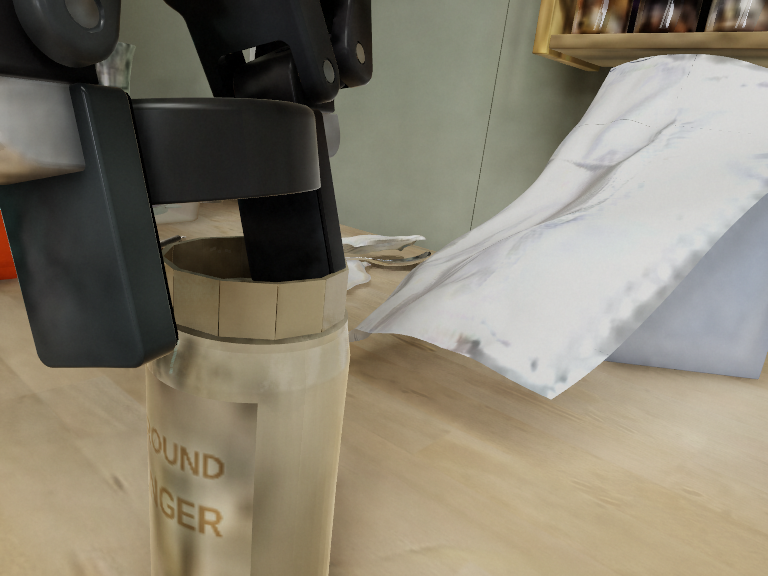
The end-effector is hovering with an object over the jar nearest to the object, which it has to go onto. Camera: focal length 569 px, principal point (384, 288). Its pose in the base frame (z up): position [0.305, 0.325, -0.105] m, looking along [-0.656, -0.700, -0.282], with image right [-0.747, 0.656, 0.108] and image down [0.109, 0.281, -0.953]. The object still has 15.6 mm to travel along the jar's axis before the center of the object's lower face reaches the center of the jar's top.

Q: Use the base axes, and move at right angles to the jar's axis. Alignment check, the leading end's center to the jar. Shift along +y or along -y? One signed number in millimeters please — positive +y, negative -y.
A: -11
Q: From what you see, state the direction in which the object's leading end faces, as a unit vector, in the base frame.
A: [-0.08, 0.17, -0.98]
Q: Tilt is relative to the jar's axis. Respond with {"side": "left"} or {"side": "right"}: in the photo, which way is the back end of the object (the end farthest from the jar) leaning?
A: {"side": "left"}
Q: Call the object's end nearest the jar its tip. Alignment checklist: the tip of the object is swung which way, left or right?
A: right
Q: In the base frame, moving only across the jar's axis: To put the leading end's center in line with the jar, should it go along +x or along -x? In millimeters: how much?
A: -x, 21 mm
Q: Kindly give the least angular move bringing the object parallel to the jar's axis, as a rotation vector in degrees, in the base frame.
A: [-10, -5, 0]
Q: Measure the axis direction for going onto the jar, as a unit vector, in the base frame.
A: [0.00, 0.00, -1.00]
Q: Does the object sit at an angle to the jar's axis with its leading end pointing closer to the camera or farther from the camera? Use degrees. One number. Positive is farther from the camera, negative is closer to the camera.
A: -6.5
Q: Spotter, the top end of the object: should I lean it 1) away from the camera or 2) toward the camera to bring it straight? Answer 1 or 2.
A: 2
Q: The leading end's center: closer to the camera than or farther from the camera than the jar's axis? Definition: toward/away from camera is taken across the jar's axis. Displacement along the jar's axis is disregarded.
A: closer
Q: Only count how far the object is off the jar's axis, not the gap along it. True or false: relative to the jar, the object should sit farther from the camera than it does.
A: True
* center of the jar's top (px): (257, 256)
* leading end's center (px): (189, 197)
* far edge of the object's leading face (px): (198, 193)
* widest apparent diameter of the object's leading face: 283 px
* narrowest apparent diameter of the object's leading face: 10 px
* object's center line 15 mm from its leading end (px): (177, 113)
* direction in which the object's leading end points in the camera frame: [0.07, 0.97, 0.21]
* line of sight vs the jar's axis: 75.7 degrees
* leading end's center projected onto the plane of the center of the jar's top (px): (188, 278)
